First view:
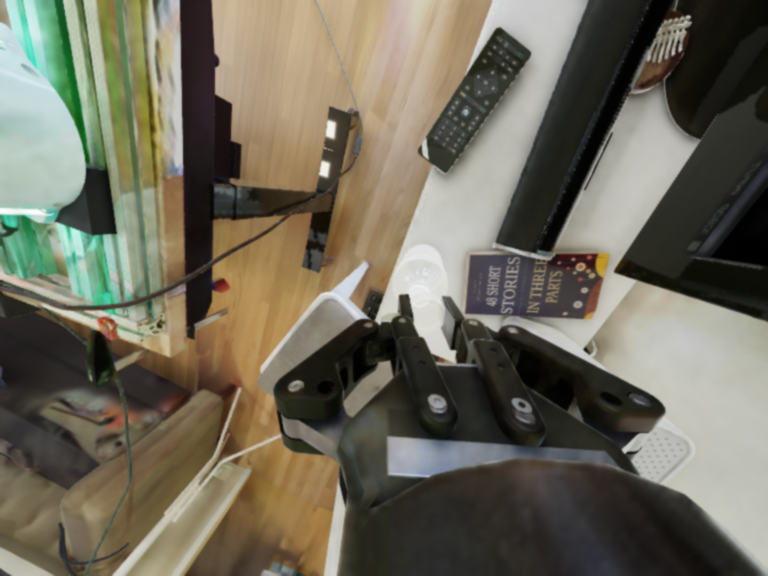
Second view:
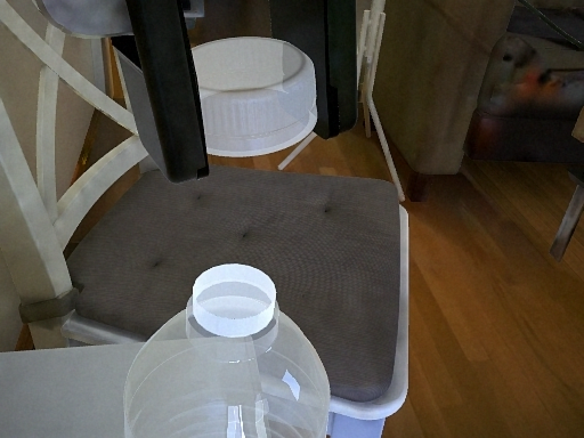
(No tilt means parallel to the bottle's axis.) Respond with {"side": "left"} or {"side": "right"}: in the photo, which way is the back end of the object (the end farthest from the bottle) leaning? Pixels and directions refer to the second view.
{"side": "left"}
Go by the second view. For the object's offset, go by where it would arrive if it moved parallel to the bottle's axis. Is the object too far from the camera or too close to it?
Too close to the camera, by 10.4 mm.
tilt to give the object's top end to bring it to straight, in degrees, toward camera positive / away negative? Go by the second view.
-5°
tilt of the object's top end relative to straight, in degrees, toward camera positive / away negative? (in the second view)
+5°
